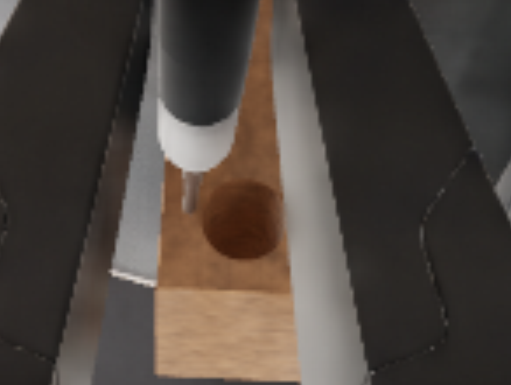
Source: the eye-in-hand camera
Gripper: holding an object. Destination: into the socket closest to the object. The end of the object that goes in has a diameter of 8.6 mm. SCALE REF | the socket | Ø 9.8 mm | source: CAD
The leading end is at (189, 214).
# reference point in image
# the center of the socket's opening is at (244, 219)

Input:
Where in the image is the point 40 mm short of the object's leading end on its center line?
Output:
(205, 38)

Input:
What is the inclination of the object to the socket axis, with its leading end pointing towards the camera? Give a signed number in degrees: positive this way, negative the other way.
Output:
+5

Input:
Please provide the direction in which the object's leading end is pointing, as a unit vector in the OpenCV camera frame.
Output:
[-0.09, 0.54, 0.83]

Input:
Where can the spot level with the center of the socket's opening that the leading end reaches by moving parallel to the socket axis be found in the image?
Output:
(189, 218)

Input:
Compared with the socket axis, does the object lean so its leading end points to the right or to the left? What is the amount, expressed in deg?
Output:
left, 1°

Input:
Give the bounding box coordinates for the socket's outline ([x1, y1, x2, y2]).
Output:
[201, 179, 286, 260]

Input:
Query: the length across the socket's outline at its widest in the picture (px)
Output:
86 px

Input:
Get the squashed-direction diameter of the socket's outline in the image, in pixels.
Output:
81 px

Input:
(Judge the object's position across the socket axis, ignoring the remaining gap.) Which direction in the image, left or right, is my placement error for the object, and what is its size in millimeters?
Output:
Left, 6.2 mm

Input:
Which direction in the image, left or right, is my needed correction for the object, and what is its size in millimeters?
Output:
Right, 6.2 mm

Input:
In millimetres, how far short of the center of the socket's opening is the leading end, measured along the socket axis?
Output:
1.1 mm
